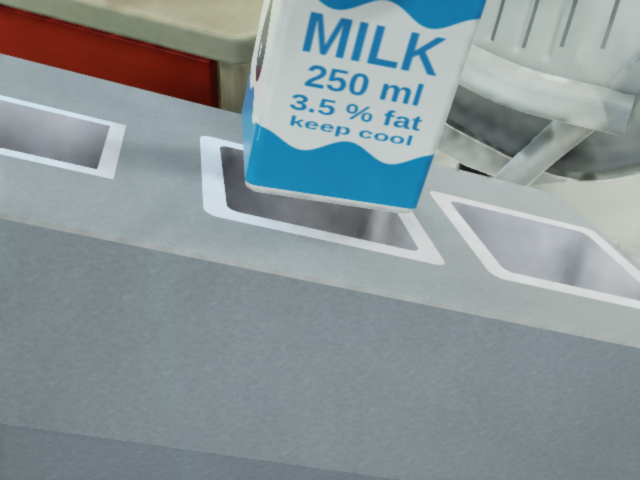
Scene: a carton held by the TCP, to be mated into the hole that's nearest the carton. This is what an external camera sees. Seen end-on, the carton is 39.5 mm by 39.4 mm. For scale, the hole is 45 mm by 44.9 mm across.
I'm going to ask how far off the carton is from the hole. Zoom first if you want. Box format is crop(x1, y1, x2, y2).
crop(150, 0, 520, 370)
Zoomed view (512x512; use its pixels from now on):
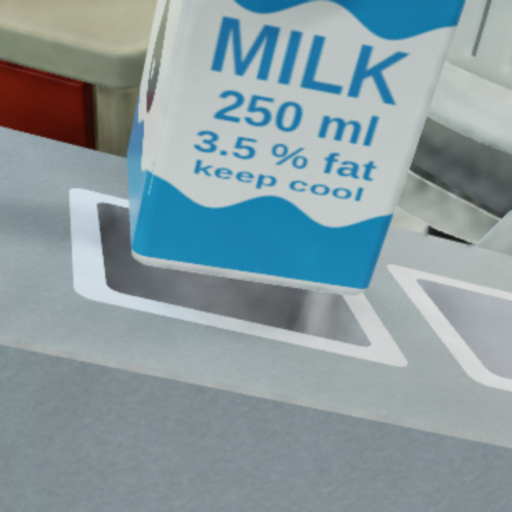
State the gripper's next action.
Tilt the carton's back end 2.5 deg to the right and 9.4 deg further from the camera, pivoting on its leading end. Then guide it straight in.
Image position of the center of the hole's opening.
[225, 269]
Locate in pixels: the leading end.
[237, 230]
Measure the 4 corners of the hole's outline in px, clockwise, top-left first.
[95, 199], [316, 253], [376, 349], [106, 290]
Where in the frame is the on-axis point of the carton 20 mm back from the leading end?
[265, 123]
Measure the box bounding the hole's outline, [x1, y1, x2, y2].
[95, 199, 376, 349]
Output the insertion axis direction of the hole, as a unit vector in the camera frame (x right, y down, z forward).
[-0.29, 0.89, 0.36]
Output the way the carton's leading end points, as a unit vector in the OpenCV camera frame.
[-0.23, 0.83, 0.51]
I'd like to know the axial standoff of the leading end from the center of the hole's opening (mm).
7.4 mm
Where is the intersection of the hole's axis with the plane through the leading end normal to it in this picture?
[237, 230]
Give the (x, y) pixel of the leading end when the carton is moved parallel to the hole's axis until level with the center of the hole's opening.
[225, 268]
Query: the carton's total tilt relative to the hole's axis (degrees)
9.7 deg
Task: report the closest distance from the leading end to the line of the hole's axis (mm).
0.1 mm
